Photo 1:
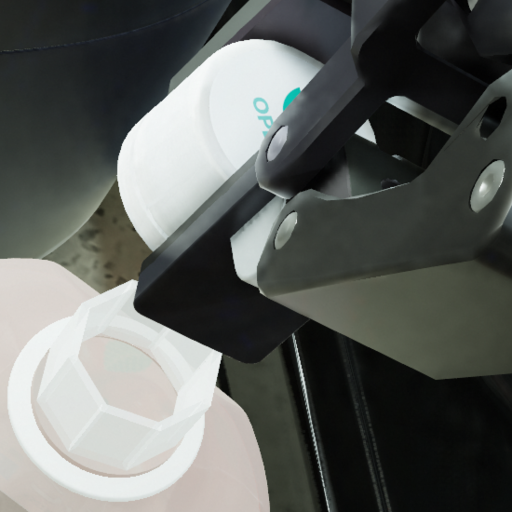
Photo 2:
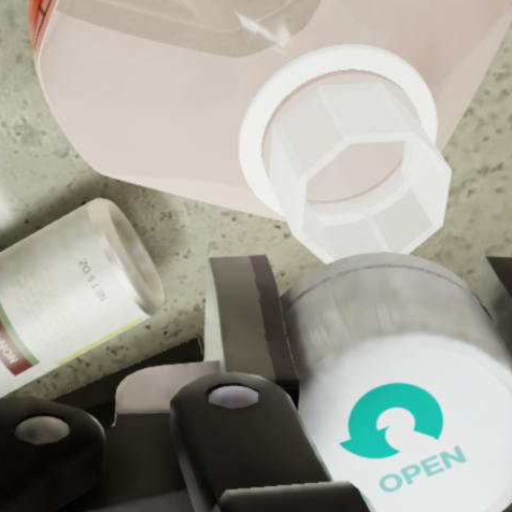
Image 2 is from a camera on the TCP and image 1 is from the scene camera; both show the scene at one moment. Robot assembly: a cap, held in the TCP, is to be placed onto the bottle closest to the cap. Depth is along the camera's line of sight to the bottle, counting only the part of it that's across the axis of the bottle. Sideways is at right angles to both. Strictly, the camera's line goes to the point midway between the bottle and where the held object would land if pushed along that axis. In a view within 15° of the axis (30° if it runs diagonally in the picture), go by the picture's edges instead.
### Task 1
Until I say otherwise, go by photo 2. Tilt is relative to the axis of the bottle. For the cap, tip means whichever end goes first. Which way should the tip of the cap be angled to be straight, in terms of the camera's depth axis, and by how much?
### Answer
Toward the camera, 12°

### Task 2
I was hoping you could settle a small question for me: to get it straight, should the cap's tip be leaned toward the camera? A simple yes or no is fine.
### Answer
Yes

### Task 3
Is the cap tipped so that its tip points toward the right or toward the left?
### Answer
Its tip points toward the right.

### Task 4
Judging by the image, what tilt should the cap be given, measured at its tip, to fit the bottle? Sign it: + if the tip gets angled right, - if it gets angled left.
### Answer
-3°

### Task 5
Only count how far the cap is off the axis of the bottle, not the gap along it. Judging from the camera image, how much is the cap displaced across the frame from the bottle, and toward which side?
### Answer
10 mm toward the left
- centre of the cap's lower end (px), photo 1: x=210, y=200
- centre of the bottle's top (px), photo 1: x=146, y=354
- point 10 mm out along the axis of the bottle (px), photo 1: x=167, y=328
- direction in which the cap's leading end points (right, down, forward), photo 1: [-0.48, 0.49, 0.73]
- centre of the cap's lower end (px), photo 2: x=374, y=362
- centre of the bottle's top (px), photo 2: x=371, y=203
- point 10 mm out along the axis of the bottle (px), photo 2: x=391, y=238
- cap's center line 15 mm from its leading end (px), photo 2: x=393, y=422
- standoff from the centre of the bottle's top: 34 mm
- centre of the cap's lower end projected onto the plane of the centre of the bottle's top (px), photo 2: x=310, y=227
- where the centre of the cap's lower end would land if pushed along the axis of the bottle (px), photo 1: x=136, y=296

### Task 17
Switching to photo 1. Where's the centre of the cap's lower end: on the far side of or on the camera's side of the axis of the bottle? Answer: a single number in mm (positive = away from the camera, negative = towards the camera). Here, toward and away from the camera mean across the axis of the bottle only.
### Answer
7
